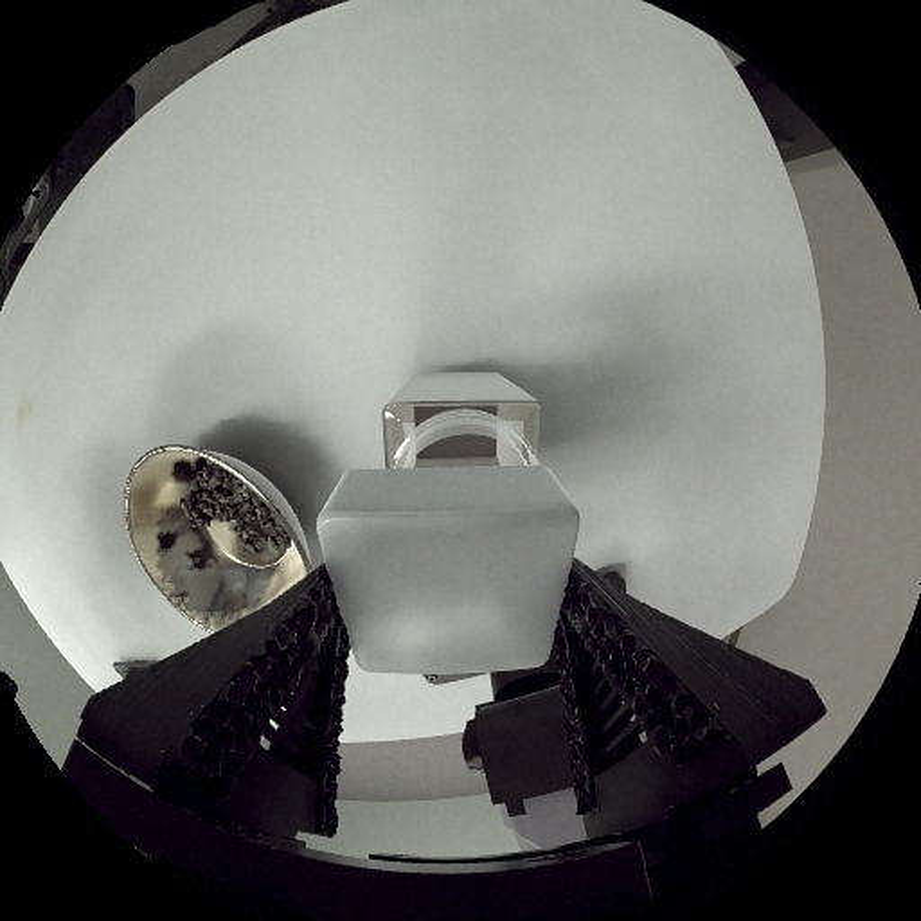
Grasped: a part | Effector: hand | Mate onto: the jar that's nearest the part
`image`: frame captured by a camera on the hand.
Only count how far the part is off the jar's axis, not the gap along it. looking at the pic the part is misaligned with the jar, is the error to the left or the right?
to the left

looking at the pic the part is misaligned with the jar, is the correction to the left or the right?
to the right

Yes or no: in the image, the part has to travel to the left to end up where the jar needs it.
No

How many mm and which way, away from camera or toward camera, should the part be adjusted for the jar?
11.6 mm toward the camera.
